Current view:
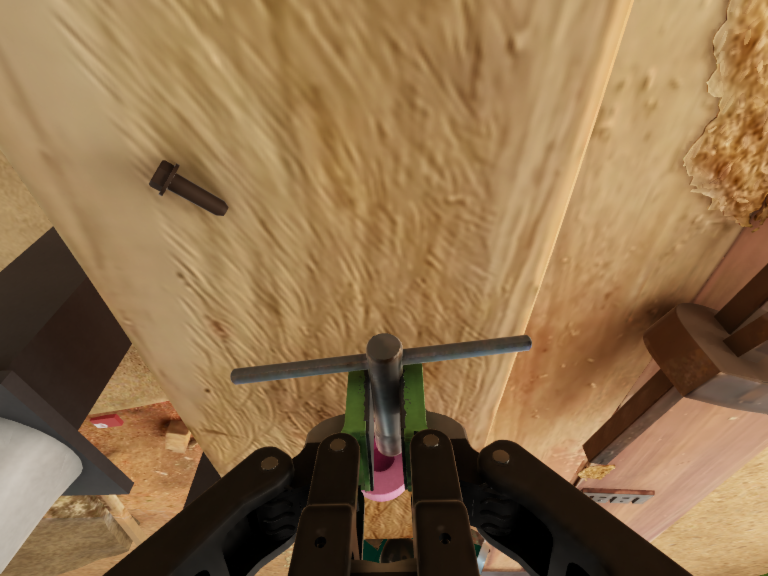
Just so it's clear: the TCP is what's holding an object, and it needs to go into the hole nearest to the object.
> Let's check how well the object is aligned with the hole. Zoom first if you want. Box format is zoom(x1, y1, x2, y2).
zoom(330, 380, 450, 500)
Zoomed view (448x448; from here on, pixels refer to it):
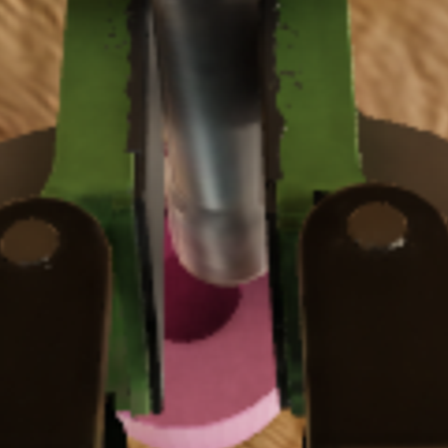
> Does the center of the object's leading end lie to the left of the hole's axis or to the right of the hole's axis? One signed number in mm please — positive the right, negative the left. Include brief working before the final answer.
Leading end at (227, 232), hole at (184, 277)
Gap along the axis ≈ 3.0 mm
Pushed straight in, it lands at (228, 237)
Its miss has a component of 44.0 px to the right
Scale that way ≈ 7.7 px/mm
Offset = 44.0 / 7.7 = 5.7 mm
So: 5.7
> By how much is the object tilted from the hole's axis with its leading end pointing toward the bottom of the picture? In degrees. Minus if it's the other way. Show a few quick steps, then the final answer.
Leading end at (227, 232)
50 mm back along its center line: (212, 27)
If it were straight, that would be at (223, 122)
The difference has a component of 97.7 px toward the top of the picture
At about 9.65 px/mm, that's 97.7 / 9.65 = 10.1 mm
Its back end leans asin(10.1 / 50) = 12° that way, so its leading end points toward the bottom of the picture
So: 12
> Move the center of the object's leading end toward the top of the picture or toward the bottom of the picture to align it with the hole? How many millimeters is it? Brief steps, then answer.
Leading end at (227, 232), hole at (184, 277)
Gap along the axis ≈ 3.0 mm
Pushed straight in, it lands at (228, 237)
Its miss has a component of 40.0 px toward the top of the picture
Scale that way ≈ 8.17 px/mm
Offset = 40.0 / 8.17 = 4.9 mm
So: Down, 4.9 mm
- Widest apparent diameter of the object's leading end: 113 px
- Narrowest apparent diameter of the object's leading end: 111 px
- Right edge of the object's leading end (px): (284, 231)
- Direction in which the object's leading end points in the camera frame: [0.05, 0.71, 0.71]
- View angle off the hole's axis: 11°
